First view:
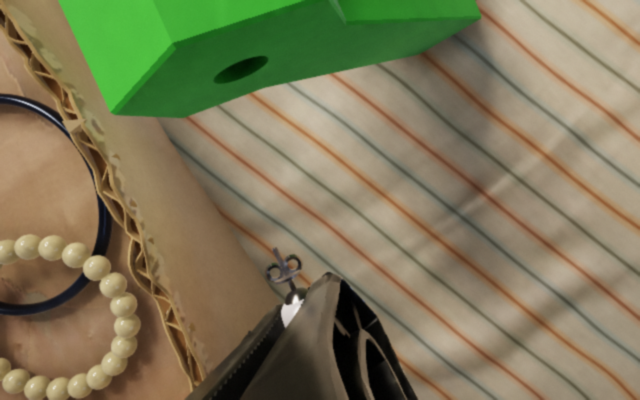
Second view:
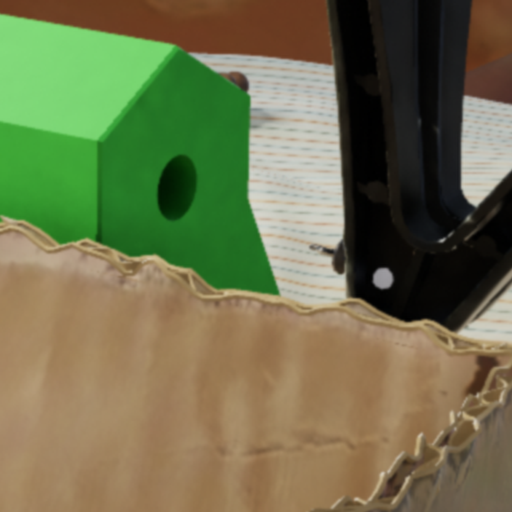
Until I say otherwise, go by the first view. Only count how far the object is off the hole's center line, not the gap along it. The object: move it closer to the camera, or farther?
Closer
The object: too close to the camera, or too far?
Too far
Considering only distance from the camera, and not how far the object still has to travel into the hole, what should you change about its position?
Move it closer to the camera
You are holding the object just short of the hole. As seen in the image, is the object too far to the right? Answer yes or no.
No
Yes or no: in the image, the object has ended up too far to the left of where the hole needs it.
Yes
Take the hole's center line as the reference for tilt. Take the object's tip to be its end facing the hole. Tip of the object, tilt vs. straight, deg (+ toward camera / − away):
4.1°
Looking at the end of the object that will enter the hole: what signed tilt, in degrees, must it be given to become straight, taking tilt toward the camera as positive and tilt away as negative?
-4.1°
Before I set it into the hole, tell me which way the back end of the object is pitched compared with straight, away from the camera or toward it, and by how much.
Away from the camera by 4.1°
